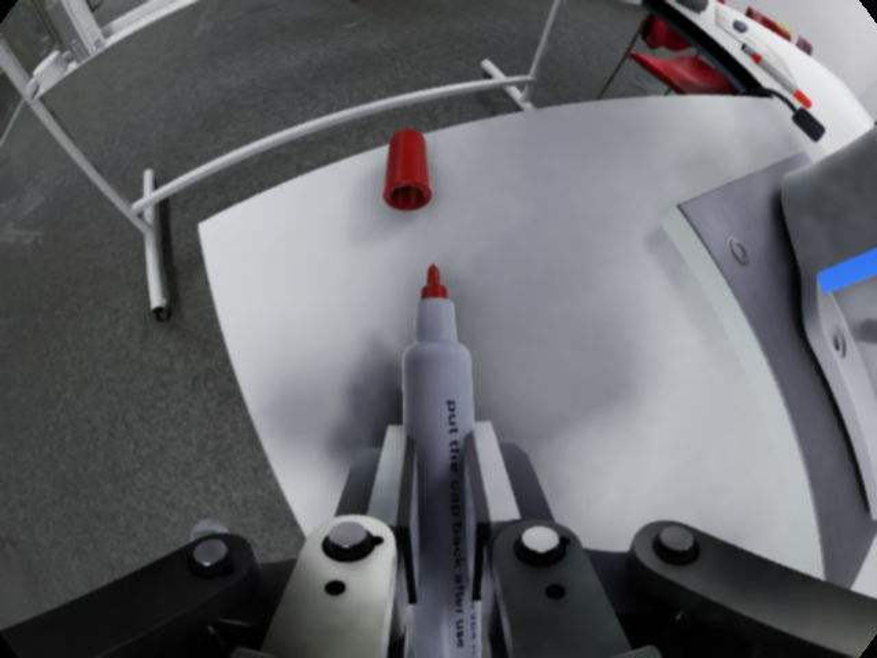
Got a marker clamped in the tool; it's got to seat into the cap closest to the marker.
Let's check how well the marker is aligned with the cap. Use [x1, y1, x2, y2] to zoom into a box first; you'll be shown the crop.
[270, 80, 620, 430]
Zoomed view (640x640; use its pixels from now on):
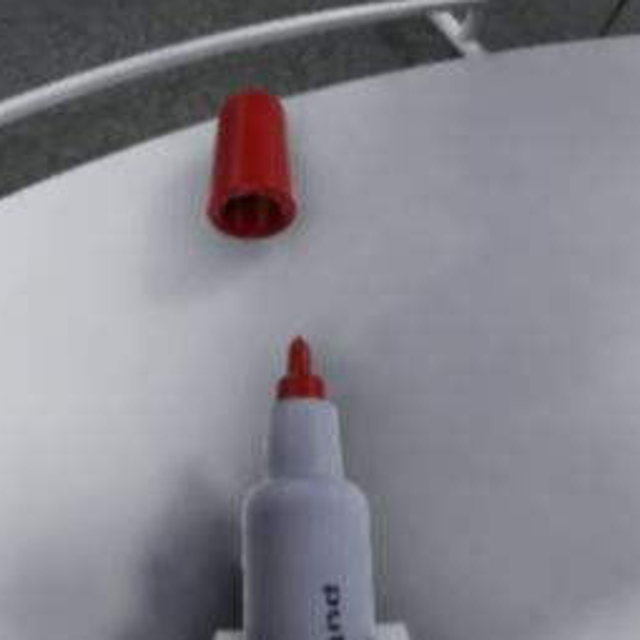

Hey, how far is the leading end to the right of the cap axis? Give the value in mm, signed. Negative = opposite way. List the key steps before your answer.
Leading end at (298, 334), cap at (251, 215)
Gap along the axis ≈ 28.3 mm
Pushed straight in, it lands at (292, 190)
Its miss has a component of 41.0 px right
Scale that way ≈ 5.75 px/mm
Offset = 41.0 / 5.75 = 7.1 mm
Answer: +7.1

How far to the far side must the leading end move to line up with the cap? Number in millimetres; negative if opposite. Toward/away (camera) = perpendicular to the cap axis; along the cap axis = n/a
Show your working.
Leading end at (298, 334), cap at (251, 215)
Gap along the axis ≈ 28.3 mm
Pushed straight in, it lands at (292, 190)
Its miss has a component of 23.6 px to the near side
Scale that way ≈ 3.53 px/mm
Offset = 23.6 / 3.53 = 6.7 mm
Answer: +6.7
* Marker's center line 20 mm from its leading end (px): (303, 461)
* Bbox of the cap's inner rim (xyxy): [219, 195, 284, 234]
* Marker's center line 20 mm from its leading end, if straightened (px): (304, 461)
